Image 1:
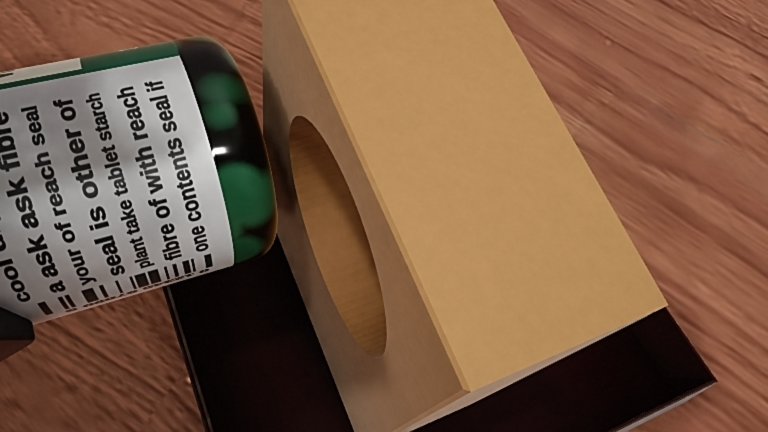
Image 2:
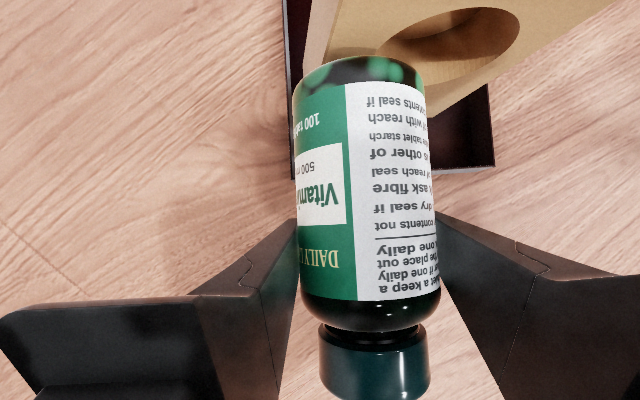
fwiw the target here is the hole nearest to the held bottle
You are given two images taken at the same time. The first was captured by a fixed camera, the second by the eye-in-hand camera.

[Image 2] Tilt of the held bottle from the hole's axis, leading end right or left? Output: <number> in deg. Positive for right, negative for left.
0
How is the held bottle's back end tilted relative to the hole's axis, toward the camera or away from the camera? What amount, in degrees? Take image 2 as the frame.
Toward, 2 deg
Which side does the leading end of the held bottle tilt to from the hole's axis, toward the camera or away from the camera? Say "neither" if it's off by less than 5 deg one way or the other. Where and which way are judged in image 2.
neither
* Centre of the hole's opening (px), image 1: (333, 238)
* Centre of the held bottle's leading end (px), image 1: (249, 145)
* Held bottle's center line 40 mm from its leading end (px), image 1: (56, 191)
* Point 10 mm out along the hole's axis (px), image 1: (285, 254)
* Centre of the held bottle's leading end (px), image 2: (355, 87)
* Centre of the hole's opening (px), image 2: (437, 56)
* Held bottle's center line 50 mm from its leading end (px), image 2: (363, 215)
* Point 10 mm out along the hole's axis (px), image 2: (439, 83)
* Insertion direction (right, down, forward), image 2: [-0.07, -1.00, 0.04]
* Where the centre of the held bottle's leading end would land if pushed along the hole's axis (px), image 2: (353, 68)
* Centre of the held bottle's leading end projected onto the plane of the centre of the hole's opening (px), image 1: (280, 136)
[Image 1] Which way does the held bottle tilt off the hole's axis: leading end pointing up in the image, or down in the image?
Down
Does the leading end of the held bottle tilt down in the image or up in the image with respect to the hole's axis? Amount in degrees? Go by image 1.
Down, 2 deg
